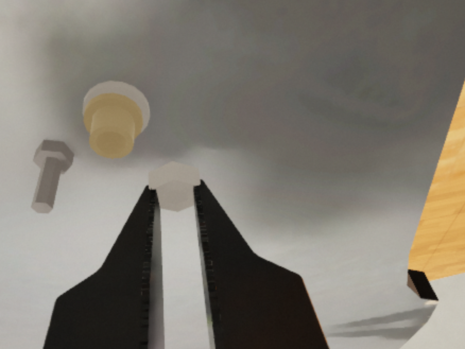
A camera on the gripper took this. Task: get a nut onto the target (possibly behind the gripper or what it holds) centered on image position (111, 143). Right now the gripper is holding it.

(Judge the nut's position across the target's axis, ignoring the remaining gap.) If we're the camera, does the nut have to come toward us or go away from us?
toward us

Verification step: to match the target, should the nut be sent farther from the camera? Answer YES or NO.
NO

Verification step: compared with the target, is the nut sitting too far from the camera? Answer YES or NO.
YES

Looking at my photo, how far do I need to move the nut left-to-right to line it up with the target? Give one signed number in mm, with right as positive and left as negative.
-14.4 mm

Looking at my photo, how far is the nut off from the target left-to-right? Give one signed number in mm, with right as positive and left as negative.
+14.4 mm

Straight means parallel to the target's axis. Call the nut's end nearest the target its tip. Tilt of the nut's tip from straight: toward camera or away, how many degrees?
Toward, 4°

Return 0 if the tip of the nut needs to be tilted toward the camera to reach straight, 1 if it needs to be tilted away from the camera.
1
